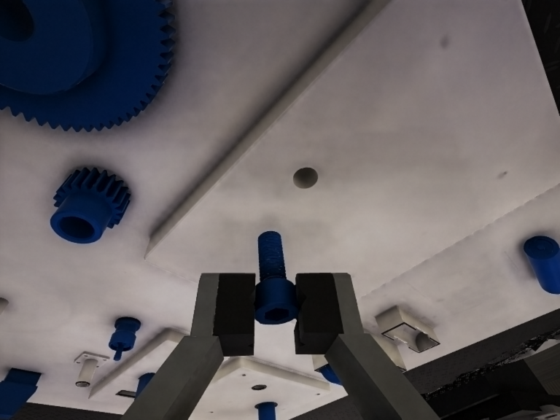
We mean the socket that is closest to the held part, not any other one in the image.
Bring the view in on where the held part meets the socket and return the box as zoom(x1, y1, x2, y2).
zoom(140, 120, 350, 330)
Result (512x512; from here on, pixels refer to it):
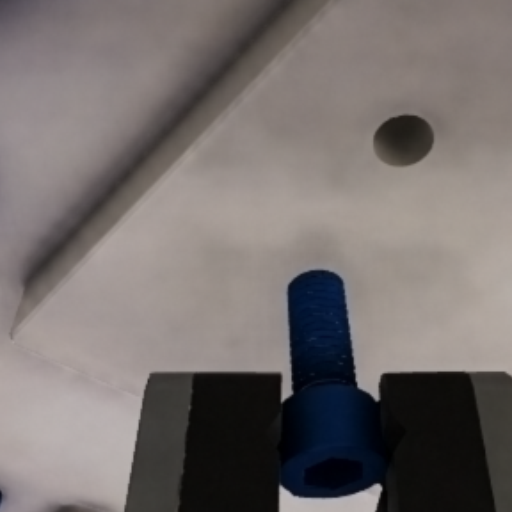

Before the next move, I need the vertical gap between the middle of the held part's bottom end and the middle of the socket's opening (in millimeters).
15.4 mm

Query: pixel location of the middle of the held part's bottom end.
(315, 287)

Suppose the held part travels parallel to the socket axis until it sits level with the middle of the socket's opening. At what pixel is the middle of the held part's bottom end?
(308, 217)

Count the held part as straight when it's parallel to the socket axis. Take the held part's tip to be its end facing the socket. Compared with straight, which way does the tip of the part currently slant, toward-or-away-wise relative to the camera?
Toward the camera

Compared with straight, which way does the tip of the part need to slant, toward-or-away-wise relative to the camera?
Away from the camera

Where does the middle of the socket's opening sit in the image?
(403, 142)

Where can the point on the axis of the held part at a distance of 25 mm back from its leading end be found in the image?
(330, 449)

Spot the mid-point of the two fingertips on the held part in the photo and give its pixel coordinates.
(329, 385)

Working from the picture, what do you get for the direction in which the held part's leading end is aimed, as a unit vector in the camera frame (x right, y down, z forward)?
[-0.10, -0.68, 0.72]

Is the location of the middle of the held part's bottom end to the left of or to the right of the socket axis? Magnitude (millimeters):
left, 16.4 mm

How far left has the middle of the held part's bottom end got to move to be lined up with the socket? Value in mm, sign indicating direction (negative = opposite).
-16.4

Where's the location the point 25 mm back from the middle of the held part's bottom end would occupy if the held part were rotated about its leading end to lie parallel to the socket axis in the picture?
(330, 443)

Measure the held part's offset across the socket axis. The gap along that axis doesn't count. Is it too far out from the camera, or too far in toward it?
Too far out from the camera, 11.0 mm.

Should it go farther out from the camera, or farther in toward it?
Farther in toward the camera, 11.0 mm.
